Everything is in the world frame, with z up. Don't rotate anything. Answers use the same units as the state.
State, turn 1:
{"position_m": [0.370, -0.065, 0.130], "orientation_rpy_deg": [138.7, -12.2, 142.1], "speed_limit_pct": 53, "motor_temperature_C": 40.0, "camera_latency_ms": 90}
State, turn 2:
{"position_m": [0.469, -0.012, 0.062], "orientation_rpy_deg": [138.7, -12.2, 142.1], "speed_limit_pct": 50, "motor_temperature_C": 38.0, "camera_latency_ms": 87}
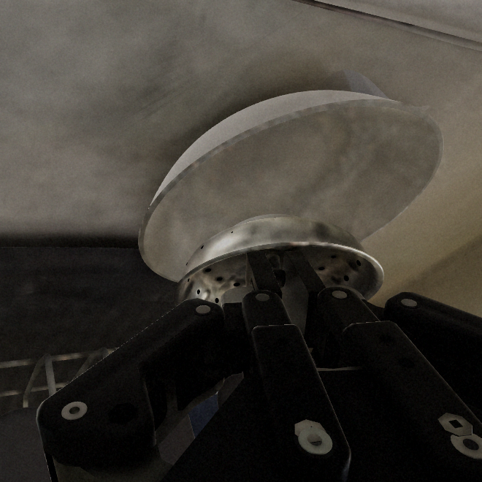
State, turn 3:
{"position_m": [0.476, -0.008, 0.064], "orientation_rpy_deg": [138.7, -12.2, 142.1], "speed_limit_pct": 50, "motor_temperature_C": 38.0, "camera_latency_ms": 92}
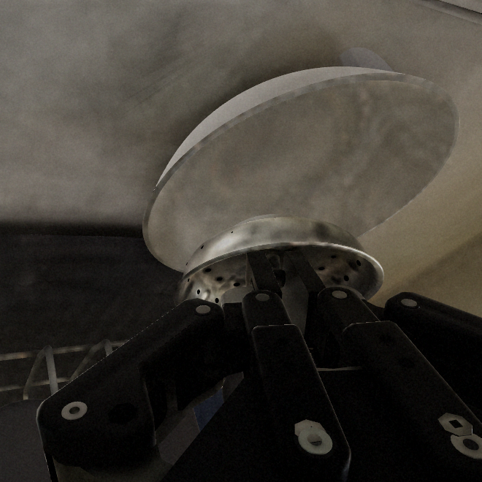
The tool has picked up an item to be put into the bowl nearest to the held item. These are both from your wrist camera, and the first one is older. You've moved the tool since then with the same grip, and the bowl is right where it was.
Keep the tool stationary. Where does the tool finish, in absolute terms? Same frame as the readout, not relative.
[0.476, -0.008, 0.064]
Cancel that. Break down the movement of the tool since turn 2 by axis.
[0.007, 0.004, 0.002]
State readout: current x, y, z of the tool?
[0.476, -0.008, 0.064]
